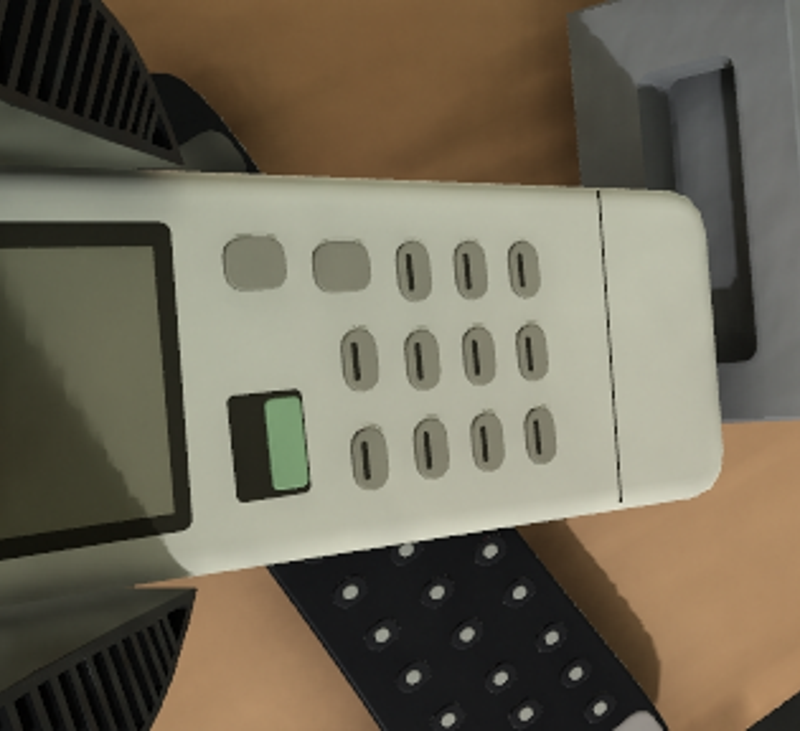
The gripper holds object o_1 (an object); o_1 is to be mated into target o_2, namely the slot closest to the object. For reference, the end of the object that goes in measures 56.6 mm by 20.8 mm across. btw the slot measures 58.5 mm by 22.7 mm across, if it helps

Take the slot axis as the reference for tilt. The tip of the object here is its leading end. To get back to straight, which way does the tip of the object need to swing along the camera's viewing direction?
Away from the camera
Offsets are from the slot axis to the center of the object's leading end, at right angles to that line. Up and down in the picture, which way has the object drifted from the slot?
Down
